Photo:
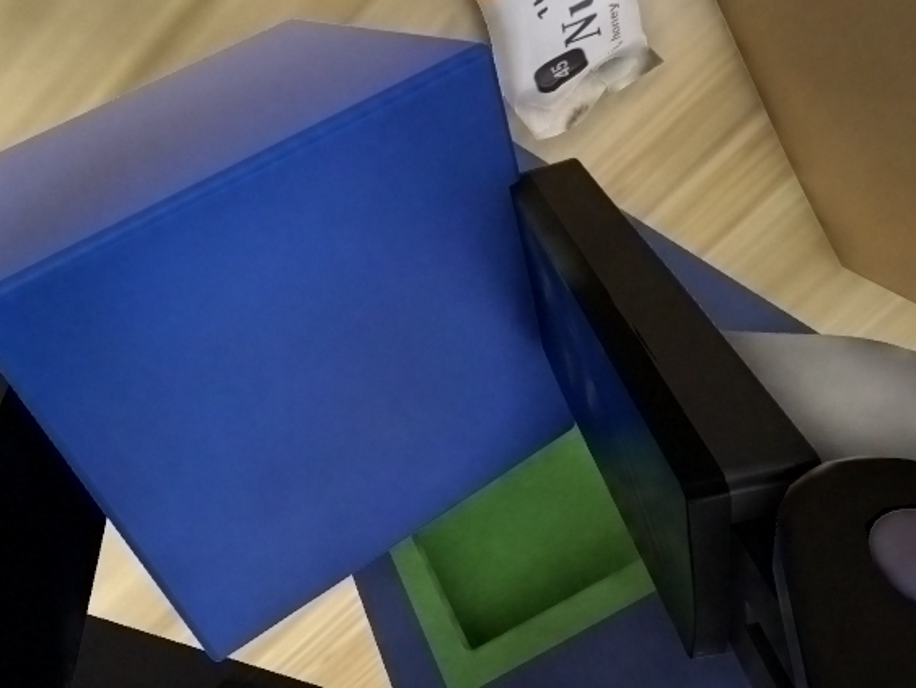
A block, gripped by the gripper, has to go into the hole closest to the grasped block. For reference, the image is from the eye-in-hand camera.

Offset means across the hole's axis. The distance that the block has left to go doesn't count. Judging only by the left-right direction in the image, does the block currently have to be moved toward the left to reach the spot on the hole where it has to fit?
No
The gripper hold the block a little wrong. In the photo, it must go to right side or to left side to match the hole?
Right side
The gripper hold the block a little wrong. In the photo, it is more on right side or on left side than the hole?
Left side
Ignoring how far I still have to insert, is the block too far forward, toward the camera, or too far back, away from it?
It's too far forward.
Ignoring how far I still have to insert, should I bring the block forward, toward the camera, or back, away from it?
I should bring it back.
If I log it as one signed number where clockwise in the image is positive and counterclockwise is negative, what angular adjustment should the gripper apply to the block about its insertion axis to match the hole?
9°
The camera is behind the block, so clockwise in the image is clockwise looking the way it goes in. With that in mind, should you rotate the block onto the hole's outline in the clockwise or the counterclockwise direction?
Rotate it in the clockwise direction.
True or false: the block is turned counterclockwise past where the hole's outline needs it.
True
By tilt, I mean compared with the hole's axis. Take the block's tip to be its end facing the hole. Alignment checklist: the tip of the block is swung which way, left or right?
left
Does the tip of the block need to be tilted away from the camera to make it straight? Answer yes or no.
yes
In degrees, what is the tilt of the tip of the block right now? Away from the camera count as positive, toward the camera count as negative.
-4°
